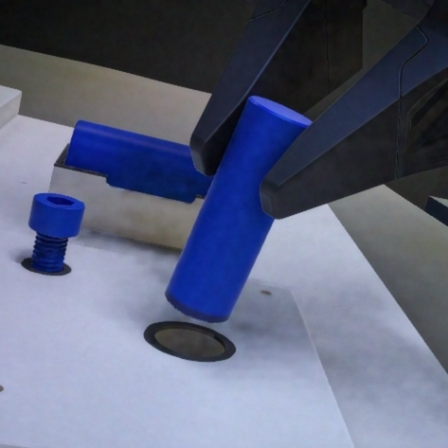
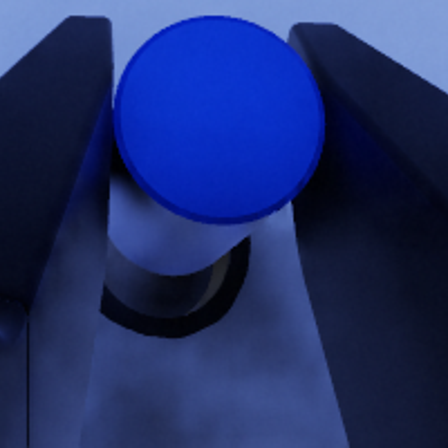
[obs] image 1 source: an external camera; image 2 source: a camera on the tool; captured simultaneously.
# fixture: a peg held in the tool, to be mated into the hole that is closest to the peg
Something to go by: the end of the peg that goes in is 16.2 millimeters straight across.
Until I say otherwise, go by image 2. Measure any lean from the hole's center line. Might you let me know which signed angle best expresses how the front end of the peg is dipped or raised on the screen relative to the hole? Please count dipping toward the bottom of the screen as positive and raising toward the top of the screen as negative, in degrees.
-2.6°

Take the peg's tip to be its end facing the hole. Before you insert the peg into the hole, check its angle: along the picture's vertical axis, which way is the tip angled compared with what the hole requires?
Up

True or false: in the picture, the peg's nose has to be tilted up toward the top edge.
False

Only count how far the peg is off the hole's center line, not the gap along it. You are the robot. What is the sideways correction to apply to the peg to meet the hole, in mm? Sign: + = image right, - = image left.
+1.2 mm

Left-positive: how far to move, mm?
-1.2 mm

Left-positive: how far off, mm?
1.2 mm

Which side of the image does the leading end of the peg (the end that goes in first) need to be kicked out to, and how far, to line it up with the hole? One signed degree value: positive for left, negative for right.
9.0°

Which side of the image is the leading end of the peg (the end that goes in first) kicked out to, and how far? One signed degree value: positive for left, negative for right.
-9.0°

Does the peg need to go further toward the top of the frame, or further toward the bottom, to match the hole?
Further toward the bottom
